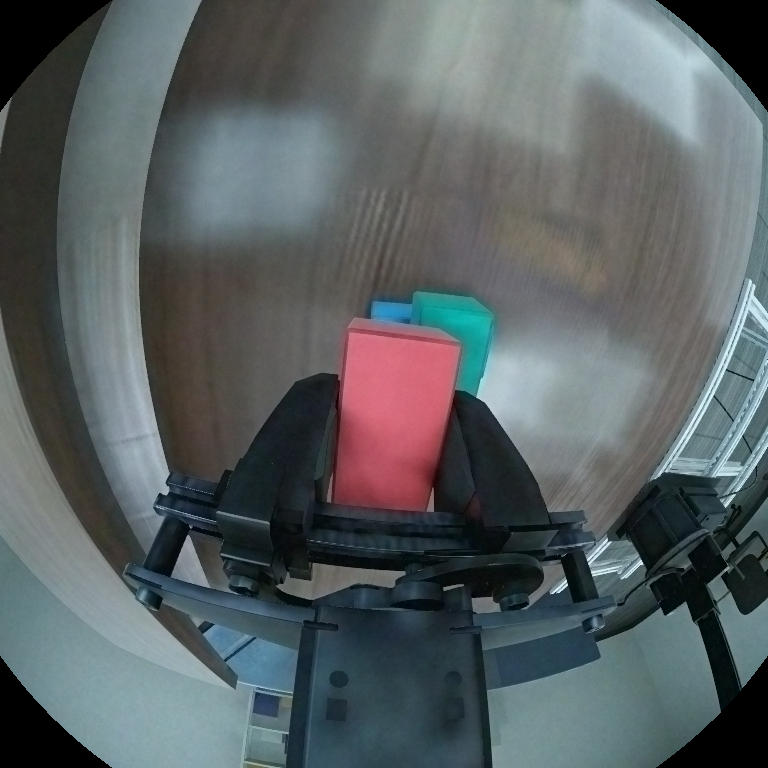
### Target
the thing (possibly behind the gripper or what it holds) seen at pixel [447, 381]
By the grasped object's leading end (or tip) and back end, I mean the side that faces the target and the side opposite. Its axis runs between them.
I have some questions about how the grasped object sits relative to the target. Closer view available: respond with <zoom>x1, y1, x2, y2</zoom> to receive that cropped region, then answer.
<zoom>270, 220, 590, 540</zoom>
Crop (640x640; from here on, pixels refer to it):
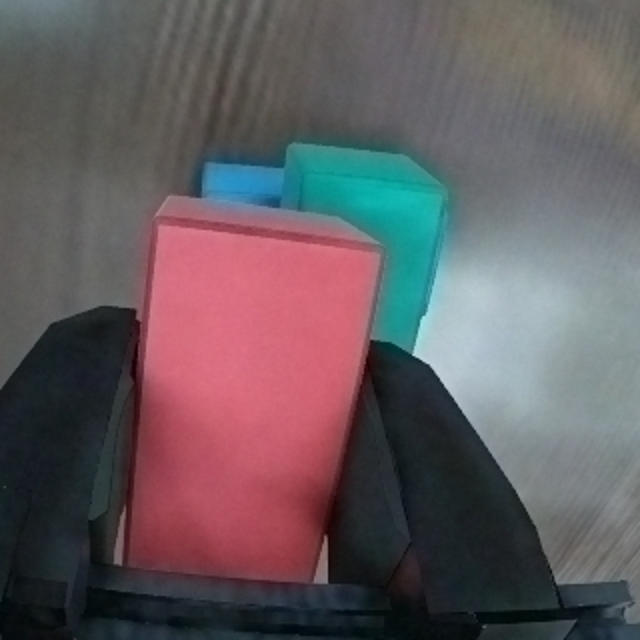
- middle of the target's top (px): (355, 323)
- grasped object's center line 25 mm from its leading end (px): (236, 445)
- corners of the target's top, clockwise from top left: (303, 171), (453, 188), (392, 444), (266, 439)
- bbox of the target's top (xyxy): [266, 171, 453, 444]
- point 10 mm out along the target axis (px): (365, 348)
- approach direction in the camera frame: [-0.03, -0.47, 0.88]
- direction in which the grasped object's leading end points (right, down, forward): [-0.03, -0.29, 0.96]
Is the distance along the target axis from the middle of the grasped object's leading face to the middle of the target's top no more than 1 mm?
no
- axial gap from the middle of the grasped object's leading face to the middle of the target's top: 20 mm
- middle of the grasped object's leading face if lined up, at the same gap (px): (376, 376)
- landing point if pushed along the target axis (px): (227, 325)
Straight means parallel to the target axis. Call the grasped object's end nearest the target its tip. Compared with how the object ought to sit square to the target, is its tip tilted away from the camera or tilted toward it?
Away from the camera
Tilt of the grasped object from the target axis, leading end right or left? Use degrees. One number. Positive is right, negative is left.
-3
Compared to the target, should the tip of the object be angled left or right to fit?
Right.
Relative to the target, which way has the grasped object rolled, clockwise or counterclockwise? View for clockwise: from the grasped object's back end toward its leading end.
clockwise
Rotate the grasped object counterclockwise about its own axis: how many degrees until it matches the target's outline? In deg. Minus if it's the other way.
3
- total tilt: 11 deg
